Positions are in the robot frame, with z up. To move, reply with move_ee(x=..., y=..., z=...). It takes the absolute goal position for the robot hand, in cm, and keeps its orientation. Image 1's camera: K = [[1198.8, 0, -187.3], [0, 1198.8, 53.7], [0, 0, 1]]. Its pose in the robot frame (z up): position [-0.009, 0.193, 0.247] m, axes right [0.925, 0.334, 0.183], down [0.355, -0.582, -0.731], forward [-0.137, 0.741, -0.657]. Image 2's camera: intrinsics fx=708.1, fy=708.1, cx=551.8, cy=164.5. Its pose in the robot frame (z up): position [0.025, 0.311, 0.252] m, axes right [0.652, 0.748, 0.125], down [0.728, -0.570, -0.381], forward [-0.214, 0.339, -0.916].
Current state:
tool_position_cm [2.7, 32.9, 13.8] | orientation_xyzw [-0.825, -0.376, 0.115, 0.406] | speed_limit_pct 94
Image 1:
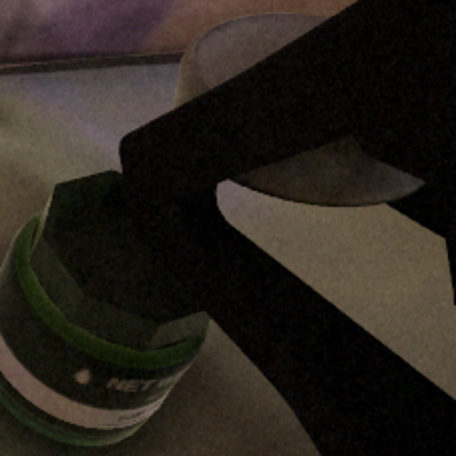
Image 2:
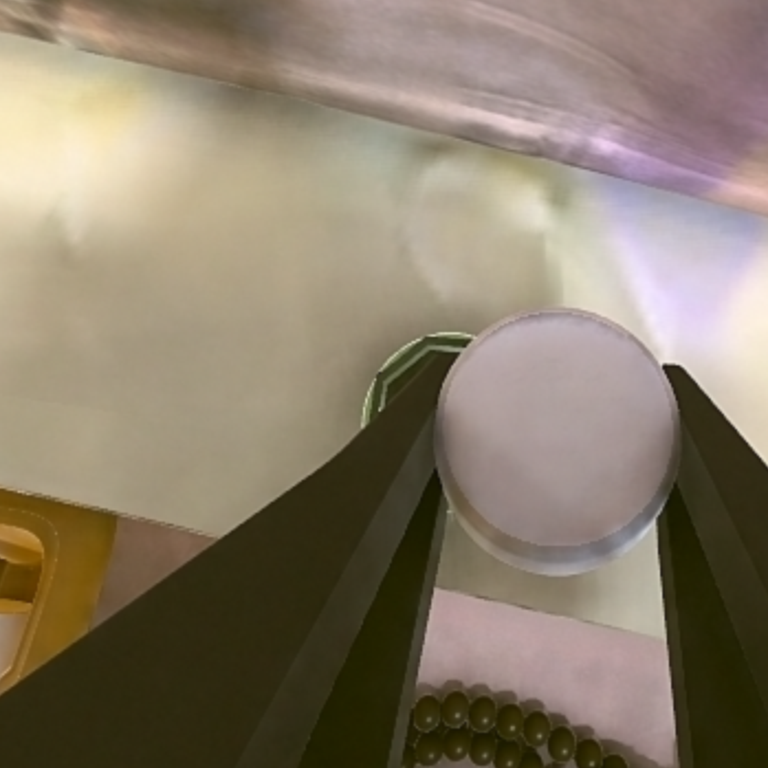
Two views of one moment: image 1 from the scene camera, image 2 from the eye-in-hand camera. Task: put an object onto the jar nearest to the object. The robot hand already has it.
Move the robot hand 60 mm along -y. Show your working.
Now at [2.7, 32.9, 13.8]
Move by [0.0, -6.0, 0.0]
x: 2.7 + 0.0 = 2.7
y: 32.9 - 6.0 = 26.9
z: 13.8 + 0.0 = 13.8
So: move_ee(x=2.7, y=26.9, z=13.8)

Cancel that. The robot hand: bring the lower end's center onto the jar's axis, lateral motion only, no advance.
move_ee(x=1.4, y=32.1, z=13.8)
